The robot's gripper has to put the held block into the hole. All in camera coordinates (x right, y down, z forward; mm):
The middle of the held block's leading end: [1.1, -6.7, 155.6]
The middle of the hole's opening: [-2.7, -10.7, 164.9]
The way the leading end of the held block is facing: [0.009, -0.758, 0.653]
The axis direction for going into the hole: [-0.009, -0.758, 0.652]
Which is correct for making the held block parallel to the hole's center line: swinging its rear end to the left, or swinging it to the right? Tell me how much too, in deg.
right, 1°
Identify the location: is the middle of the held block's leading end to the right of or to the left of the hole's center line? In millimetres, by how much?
right, 3.7 mm
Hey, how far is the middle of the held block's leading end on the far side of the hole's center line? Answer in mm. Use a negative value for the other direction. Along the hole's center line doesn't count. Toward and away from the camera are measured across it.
-4.5
